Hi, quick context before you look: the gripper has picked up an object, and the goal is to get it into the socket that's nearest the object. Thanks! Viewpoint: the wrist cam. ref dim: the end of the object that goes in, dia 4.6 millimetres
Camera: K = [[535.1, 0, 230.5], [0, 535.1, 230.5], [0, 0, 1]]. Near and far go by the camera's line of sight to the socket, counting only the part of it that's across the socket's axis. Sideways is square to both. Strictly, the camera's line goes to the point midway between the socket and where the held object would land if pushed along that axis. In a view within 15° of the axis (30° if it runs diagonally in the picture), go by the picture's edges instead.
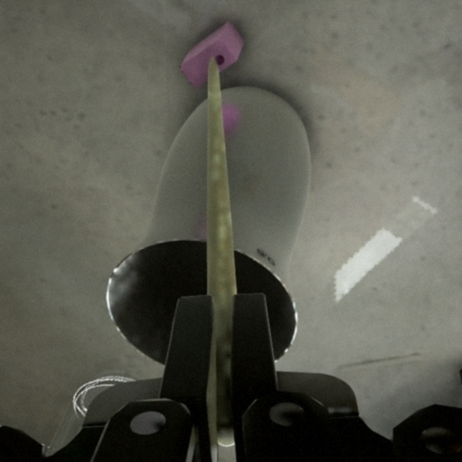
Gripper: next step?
Tilt the object's rear end 9° to the left and 6° further from the camera, pivoting on its leading end. Move the object 3 mm to the right and 1 mm further from the camera. Then guide it straight in.
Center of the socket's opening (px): (219, 60)
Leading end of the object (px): (212, 59)
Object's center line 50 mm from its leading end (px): (214, 93)
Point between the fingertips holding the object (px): (222, 338)
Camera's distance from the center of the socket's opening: 30.3 cm
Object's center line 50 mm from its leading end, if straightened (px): (193, 96)
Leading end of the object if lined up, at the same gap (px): (217, 63)
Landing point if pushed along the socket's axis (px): (214, 55)
